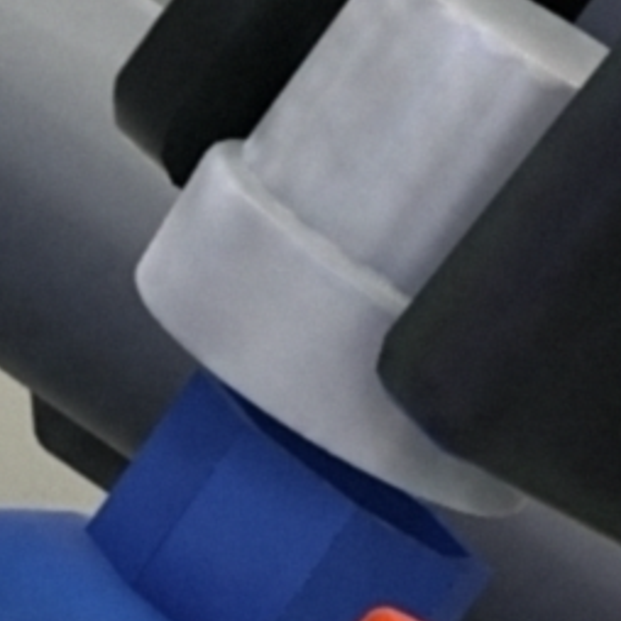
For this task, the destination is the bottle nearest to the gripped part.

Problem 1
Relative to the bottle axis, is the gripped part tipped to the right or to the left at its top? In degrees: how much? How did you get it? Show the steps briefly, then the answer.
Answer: Leading end at [324, 392]
20 mm back along its center line: [511, 88]
If it were straight, that would be at [532, 97]
The difference has a component of 22.2 px to the left
At about 18.61 px/mm, that's 22.2 / 18.61 = 1.2 mm
Its top leans asin(1.2 / 20) = 3° that way, so its leading end points to the right
=> 3° left

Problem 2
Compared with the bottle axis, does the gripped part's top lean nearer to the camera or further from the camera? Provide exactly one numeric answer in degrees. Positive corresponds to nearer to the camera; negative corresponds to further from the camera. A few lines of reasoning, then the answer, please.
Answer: If it were straight, the gripped part would be seen about 83° from end-on
It's seen about 76° from end-on
Its top leans 83 - 76 = 7° nearer to the camera, so its leading end points further from the camera
=> 7
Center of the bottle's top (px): [346, 468]
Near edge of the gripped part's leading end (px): [293, 437]
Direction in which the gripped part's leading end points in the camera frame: [-0.48, 0.86, 0.19]
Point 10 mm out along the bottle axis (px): [450, 321]
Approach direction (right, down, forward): [-0.56, 0.82, 0.09]
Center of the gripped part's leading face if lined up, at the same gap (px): [375, 426]
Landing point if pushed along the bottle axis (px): [295, 433]
